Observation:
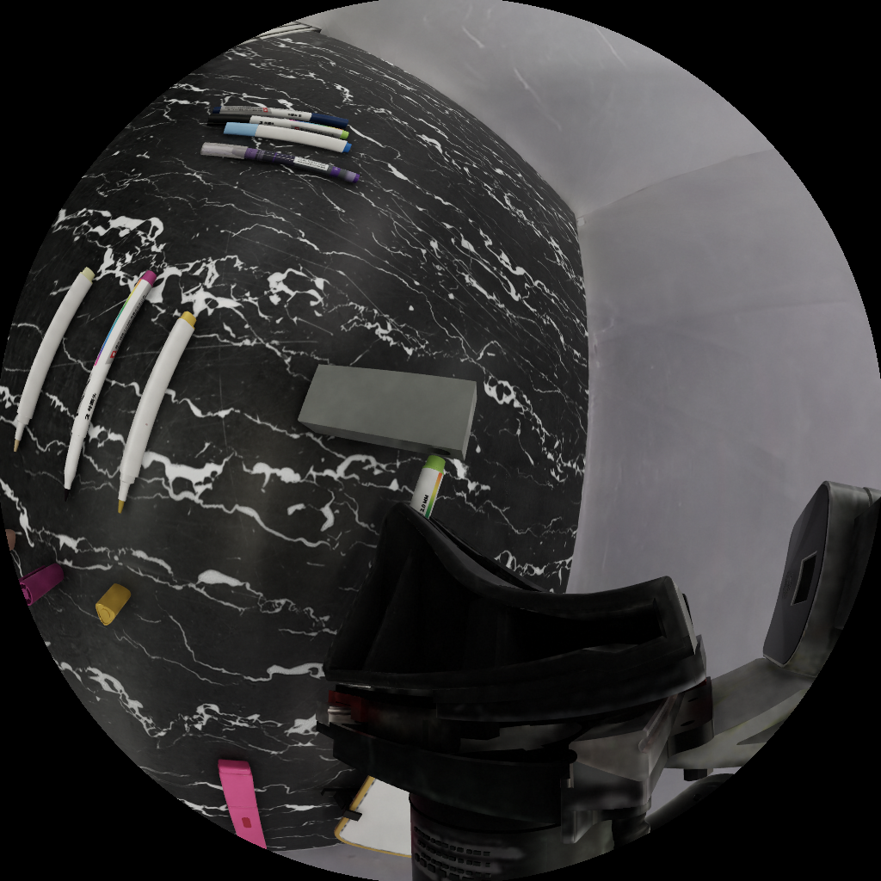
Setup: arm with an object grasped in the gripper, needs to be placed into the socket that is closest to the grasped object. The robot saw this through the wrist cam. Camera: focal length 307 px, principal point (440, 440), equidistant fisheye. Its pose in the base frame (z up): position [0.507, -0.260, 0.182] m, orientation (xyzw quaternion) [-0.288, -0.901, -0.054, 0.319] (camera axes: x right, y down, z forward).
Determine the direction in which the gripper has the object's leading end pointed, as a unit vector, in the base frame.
[-0.89, -0.45, -0.09]
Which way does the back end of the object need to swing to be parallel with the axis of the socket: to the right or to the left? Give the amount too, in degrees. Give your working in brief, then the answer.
Leading end at (437, 459)
20 mm back along its center line: (424, 496)
If it were straight, that would be at (427, 498)
The difference has a component of 3.7 px to the left
At about 2.11 px/mm, that's 3.7 / 2.11 = 1.8 mm
Its back end leans asin(1.8 / 20) = 5° that way, so its leading end points to the right
Final answer: right, 5°
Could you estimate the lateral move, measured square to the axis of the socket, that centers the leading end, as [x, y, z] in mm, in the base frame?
[1.0, -1.3, 2.3]
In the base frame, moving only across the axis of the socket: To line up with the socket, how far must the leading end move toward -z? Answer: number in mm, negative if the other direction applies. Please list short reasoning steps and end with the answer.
Move to the right ≈ 0.0 mm, along [-0.49, 0.66, 0.57]
Move away from the viewer ≈ -2.8 mm, along [-0.34, 0.46, -0.82]
z: 0.0 × 0.57 + -2.8 × -0.82 = 2.3 mm
Final answer: -2.3
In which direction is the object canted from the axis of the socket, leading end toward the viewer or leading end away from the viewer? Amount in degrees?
away, 10°
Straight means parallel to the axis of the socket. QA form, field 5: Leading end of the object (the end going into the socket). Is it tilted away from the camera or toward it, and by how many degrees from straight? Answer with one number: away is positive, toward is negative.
10°
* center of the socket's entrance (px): (438, 451)
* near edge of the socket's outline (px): (439, 448)
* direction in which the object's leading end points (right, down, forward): [0.29, -0.86, 0.43]
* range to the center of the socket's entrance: 14.9 cm
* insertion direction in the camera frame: [0.22, -0.94, 0.27]
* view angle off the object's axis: 68°
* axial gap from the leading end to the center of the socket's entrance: 3.2 mm
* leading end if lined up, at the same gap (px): (437, 457)
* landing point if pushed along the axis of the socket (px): (438, 452)
